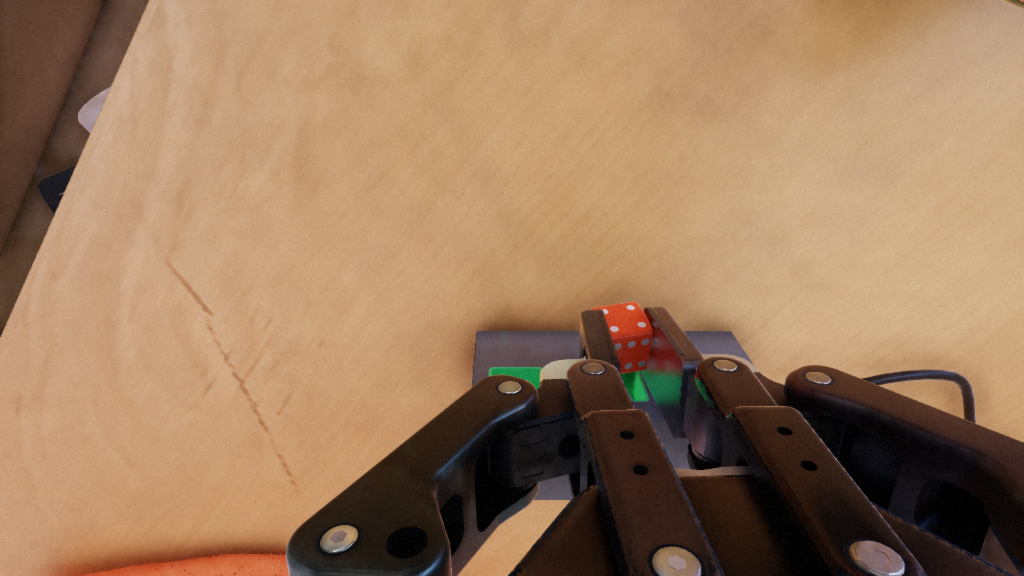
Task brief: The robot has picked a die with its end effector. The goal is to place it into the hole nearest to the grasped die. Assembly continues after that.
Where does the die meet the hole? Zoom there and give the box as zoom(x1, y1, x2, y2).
zoom(540, 270, 680, 410)
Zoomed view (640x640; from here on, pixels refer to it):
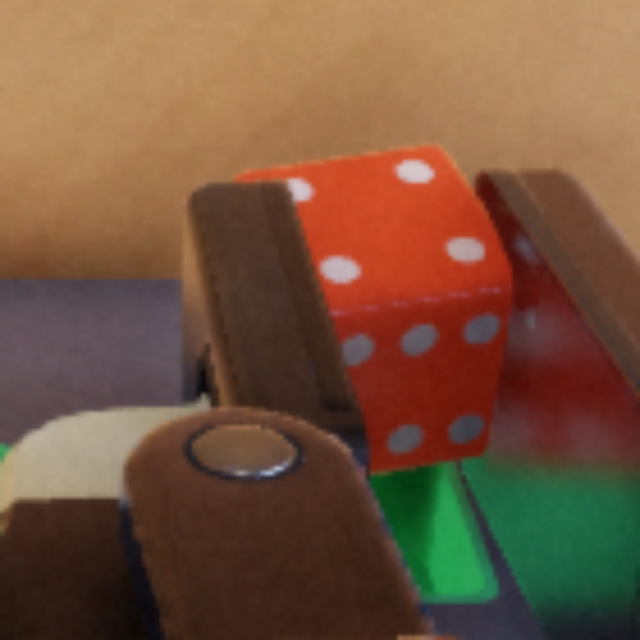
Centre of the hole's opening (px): [343, 519]
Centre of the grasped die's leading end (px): [355, 401]
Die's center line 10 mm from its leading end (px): [370, 284]
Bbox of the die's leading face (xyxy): [209, 311, 510, 499]
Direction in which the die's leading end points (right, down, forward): [0.02, 0.82, 0.58]
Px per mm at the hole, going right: 15.3
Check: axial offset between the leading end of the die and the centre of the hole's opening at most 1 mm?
No
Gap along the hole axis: 7 mm
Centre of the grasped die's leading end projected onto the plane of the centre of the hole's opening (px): [346, 491]
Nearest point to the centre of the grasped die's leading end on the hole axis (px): [353, 428]
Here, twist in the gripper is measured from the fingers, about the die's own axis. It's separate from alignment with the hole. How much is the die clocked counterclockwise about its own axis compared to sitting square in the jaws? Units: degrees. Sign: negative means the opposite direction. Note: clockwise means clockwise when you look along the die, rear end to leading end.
11
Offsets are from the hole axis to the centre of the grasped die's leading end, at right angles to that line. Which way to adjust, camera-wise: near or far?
Near.
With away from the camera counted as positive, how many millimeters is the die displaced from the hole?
3 mm
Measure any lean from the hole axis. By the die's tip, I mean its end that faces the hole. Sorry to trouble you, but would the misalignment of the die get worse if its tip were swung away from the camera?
Yes
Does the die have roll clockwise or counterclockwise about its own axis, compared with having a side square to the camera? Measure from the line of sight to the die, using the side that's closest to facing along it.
Counterclockwise
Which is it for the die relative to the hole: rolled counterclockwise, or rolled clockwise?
Counterclockwise
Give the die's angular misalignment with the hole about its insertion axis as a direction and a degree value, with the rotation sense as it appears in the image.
anticlockwise 12 deg
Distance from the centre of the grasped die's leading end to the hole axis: 3 mm
